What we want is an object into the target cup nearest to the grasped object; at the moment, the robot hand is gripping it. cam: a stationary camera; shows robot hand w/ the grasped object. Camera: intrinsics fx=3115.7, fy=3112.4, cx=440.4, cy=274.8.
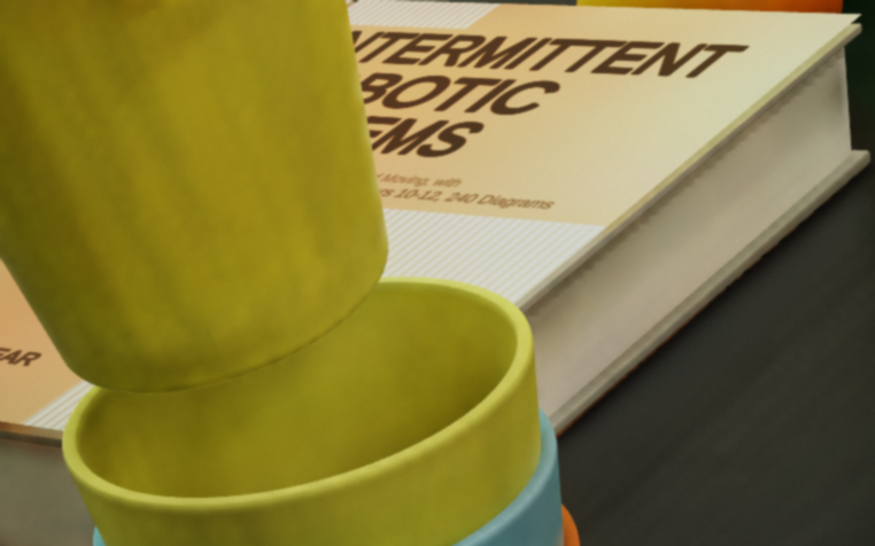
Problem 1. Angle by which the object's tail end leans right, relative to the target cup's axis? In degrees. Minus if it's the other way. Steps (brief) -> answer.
Bottom at (226,299)
50 mm back along its center line: (124,30)
If it were straight, that would be at (148,12)
The difference has a component of 27.3 px left
At about 6.49 px/mm, that's 27.3 / 6.49 = 4.2 mm
Its tail end leans asin(4.2 / 50) = 5° that way, so its bottom points right
=> -5
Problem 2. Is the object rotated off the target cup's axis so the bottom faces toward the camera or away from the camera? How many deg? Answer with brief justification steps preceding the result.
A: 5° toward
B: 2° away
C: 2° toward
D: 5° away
If it were straight, the object would be seen about 68° from end-on
It's seen about 63° from end-on
Its tail end leans 68 - 63 = 5° toward the camera, so its bottom points away from the camera
=> D
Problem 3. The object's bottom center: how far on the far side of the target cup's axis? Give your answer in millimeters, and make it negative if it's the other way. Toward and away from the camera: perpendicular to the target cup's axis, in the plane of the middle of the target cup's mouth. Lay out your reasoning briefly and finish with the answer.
Bottom at (226,299), target cup at (295,382)
Gap along the axis ≈ 16.3 mm
Pushed straight in, it lands at (250,388)
Its miss has a component of 5.9 px away from the camera
Scale that way ≈ 2.5 px/mm
Offset = 5.9 / 2.5 = 2.4 mm
=> 2.4
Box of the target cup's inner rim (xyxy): [75, 282, 514, 496]
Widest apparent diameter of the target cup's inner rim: 454 px
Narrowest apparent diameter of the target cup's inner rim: 186 px
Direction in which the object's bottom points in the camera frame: [0.28, 0.83, 0.47]
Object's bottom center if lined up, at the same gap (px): (271,293)
